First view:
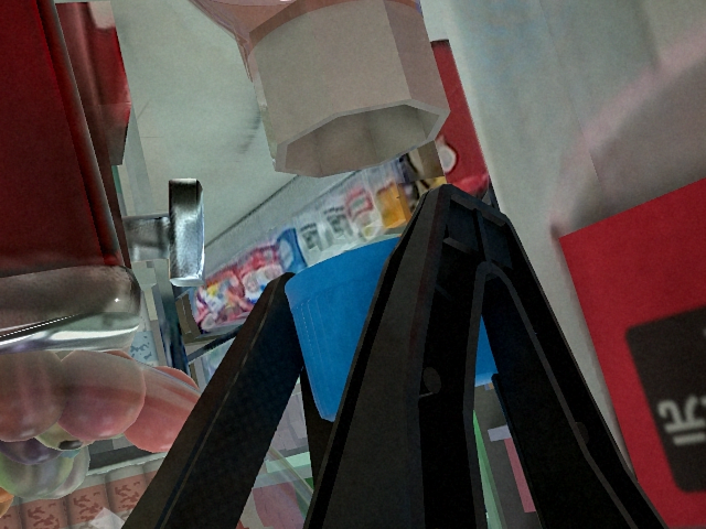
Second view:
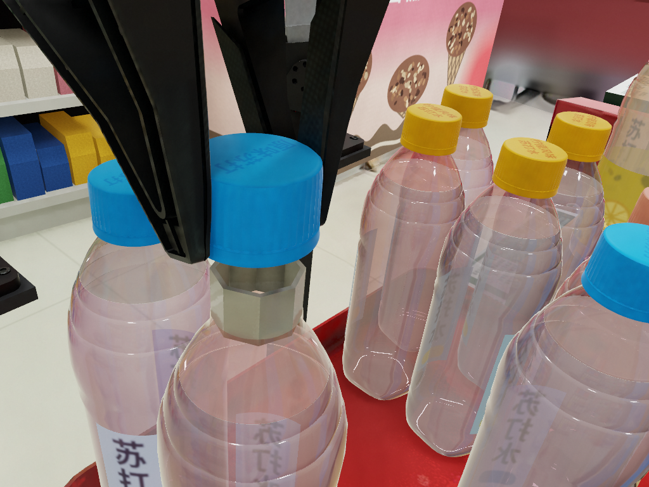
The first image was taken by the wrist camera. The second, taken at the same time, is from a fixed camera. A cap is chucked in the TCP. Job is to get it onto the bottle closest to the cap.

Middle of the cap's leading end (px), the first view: (391, 263)
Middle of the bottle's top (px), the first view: (360, 142)
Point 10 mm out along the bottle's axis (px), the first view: (378, 210)
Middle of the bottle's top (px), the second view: (258, 267)
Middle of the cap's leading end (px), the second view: (254, 231)
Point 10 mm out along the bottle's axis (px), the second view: (259, 235)
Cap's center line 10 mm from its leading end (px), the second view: (255, 193)
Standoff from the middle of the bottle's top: 16.0 mm
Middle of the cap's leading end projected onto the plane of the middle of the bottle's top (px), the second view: (253, 284)
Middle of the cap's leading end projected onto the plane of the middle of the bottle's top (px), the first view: (363, 159)
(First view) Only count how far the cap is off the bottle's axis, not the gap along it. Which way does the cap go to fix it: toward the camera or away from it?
Toward the camera, 7.7 mm.
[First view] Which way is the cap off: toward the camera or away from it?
Away from the camera, 7.7 mm.
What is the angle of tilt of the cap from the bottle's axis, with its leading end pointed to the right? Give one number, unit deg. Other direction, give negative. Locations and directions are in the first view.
0
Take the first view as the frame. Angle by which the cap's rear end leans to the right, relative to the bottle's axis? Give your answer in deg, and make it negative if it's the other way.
0
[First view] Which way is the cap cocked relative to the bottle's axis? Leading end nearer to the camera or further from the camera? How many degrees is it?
0°
